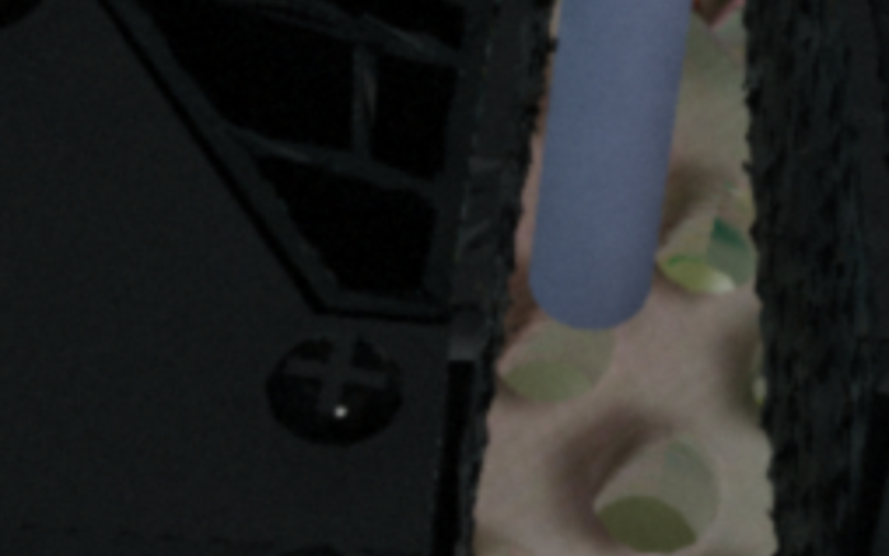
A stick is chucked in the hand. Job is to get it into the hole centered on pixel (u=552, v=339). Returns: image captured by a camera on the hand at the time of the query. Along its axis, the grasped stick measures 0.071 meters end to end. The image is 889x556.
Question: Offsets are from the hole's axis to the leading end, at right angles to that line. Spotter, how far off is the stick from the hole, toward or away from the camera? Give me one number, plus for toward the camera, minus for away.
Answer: -4 mm
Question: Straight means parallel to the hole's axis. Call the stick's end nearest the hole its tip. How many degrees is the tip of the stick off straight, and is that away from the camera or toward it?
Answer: 19°, toward the camera
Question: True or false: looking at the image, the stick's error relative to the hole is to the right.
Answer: True
